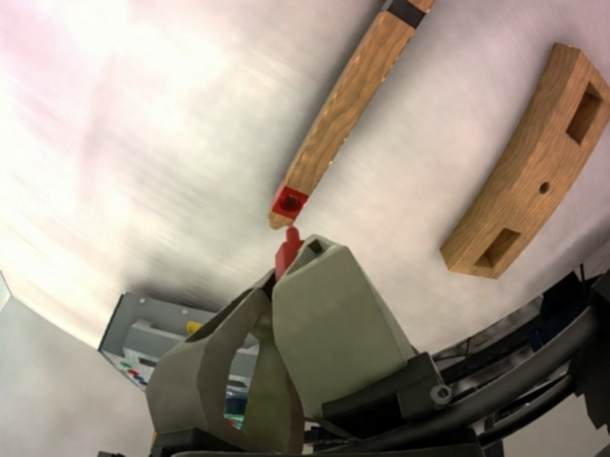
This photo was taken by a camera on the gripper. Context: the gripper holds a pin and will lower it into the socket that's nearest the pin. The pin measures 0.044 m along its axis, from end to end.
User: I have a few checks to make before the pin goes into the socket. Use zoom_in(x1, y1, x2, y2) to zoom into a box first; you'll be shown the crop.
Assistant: zoom_in(250, 180, 350, 280)
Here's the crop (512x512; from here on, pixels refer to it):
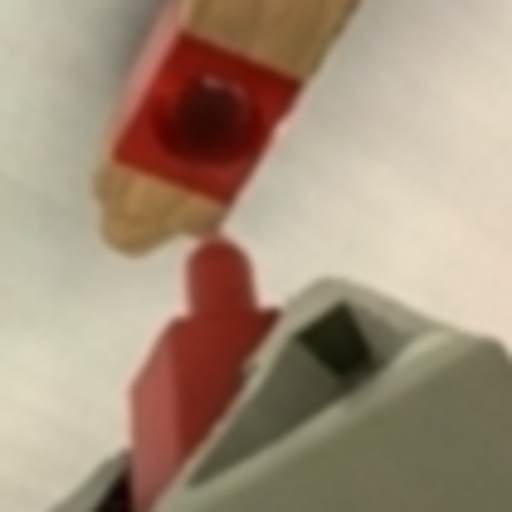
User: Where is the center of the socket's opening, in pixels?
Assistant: (207, 122)
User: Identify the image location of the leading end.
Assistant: (214, 243)
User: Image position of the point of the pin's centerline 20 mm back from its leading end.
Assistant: (230, 366)
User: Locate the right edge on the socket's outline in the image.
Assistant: (258, 128)
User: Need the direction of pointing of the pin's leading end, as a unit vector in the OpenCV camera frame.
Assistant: [-0.11, -0.56, 0.82]
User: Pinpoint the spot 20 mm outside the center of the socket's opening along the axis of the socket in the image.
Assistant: (194, 238)
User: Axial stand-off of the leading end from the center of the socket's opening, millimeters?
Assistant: 19 mm
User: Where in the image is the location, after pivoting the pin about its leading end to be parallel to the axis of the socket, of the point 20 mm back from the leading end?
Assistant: (201, 384)
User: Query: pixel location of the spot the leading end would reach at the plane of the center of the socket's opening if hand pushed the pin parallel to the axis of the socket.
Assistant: (225, 136)
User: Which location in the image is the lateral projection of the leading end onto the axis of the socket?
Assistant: (195, 230)
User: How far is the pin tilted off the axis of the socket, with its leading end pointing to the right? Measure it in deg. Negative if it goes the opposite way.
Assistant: -7
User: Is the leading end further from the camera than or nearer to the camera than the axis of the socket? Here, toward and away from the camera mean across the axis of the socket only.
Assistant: Further
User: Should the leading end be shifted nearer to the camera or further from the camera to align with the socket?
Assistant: Nearer
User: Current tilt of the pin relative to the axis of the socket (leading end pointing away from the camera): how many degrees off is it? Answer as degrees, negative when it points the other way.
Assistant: 7
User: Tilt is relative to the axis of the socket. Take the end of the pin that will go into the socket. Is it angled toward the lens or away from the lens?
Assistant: Away from the lens
